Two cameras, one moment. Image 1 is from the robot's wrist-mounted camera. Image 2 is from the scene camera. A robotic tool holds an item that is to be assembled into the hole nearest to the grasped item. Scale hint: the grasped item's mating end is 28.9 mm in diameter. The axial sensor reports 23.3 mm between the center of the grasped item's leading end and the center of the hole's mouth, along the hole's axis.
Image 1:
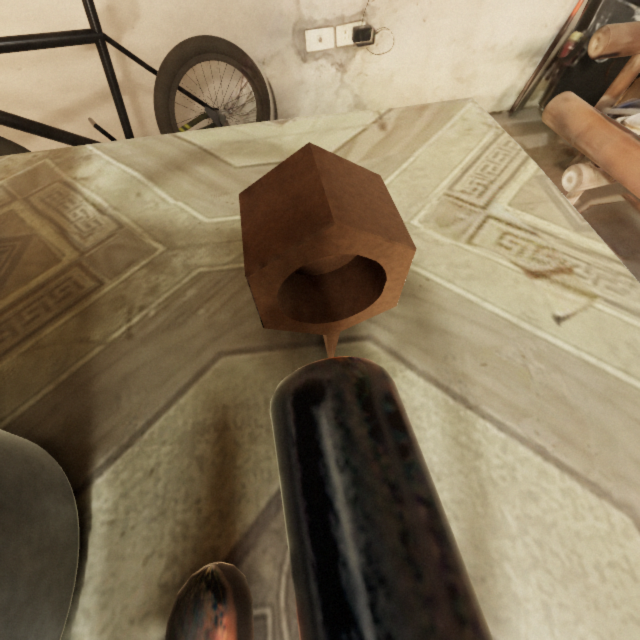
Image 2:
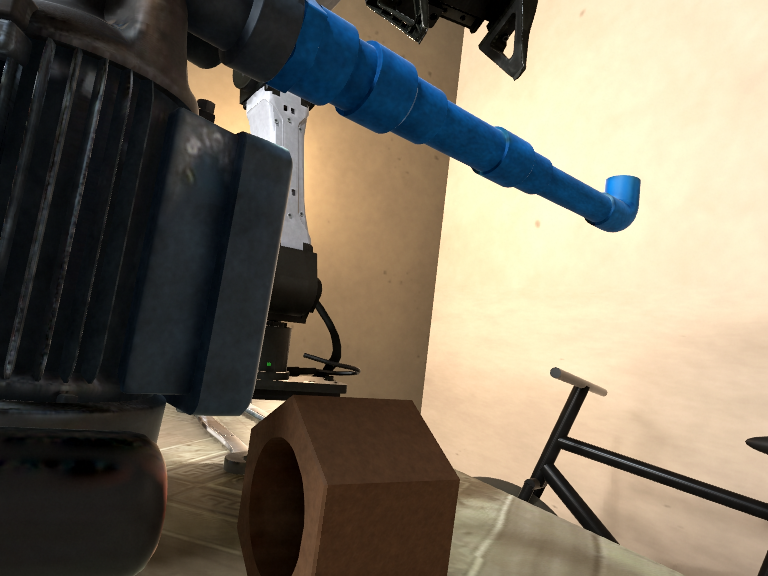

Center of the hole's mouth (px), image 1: (332, 293)
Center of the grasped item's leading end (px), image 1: (326, 375)
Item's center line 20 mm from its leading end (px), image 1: (348, 465)
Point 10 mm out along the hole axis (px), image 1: (340, 323)
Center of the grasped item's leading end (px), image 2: (156, 504)
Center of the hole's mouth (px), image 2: (274, 509)
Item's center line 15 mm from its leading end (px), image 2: (74, 505)
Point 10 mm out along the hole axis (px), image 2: (228, 512)
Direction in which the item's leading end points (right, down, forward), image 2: [0.83, 0.17, 0.53]
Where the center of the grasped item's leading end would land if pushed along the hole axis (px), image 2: (264, 498)
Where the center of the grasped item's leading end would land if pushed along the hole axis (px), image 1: (310, 297)
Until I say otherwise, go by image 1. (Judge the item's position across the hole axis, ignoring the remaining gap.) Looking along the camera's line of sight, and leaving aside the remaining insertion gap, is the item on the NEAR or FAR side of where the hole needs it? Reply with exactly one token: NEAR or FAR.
NEAR
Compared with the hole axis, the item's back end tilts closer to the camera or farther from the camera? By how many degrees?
2° closer
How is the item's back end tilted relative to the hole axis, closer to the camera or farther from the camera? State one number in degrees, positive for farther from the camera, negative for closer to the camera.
-2
